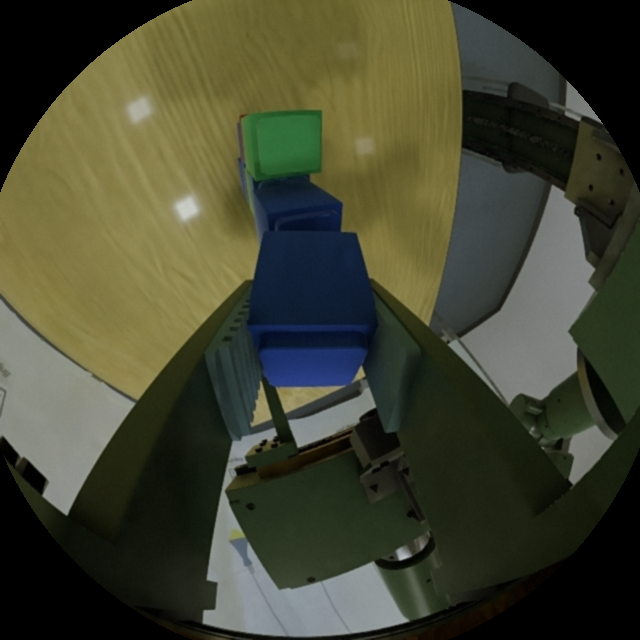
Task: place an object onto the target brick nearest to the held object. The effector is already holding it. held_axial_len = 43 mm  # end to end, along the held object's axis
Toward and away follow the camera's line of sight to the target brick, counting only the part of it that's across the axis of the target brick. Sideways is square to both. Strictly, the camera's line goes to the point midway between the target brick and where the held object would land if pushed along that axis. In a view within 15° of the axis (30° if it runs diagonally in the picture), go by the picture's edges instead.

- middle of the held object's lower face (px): (309, 265)
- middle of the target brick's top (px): (311, 246)
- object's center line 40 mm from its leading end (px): (311, 360)
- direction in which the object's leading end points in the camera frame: [-0.05, -0.82, 0.58]
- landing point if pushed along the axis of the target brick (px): (301, 253)

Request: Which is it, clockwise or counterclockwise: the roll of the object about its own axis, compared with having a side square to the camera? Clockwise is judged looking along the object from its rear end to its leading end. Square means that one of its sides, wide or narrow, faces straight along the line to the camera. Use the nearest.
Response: clockwise

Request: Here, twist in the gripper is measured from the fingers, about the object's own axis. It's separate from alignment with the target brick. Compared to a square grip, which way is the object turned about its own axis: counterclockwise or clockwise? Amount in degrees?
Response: clockwise, 1 degree

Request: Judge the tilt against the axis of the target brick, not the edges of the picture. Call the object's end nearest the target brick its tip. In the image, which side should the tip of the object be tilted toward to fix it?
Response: Left

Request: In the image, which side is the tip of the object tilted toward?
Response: Right

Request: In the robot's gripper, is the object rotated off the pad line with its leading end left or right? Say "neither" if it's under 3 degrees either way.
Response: neither
